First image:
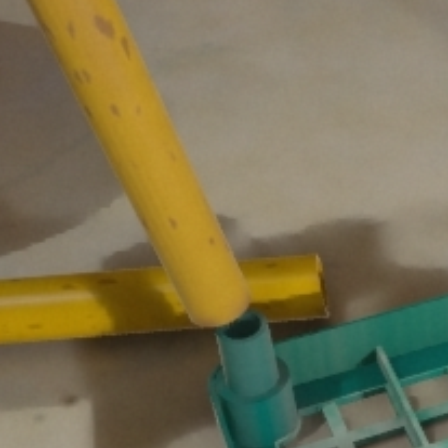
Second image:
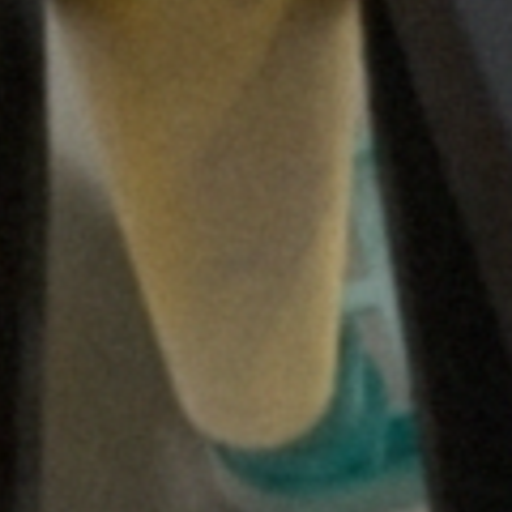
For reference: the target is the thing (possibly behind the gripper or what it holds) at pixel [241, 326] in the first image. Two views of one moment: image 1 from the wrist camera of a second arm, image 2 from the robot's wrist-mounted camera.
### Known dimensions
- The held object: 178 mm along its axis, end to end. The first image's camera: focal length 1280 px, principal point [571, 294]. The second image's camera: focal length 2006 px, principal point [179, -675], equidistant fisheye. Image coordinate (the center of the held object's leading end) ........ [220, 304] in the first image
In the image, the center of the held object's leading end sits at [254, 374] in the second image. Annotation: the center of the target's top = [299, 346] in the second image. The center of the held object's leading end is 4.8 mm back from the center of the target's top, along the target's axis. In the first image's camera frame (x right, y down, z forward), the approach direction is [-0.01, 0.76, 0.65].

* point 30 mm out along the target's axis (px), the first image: [225, 249]
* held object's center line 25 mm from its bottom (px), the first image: [190, 243]
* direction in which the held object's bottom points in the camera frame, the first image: [0.16, 0.72, 0.68]
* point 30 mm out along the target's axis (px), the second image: [294, 253]
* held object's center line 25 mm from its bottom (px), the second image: [249, 335]
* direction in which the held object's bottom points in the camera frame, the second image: [0.06, 0.65, 0.76]
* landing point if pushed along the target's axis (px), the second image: [255, 387]
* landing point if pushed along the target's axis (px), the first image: [222, 316]
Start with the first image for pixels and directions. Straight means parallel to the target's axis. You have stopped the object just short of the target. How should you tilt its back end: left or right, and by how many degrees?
Right, 10°
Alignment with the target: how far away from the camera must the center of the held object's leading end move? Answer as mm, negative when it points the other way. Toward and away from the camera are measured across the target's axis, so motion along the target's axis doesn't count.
-6
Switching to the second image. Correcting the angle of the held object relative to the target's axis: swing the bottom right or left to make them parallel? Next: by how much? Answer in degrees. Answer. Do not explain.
0 degrees
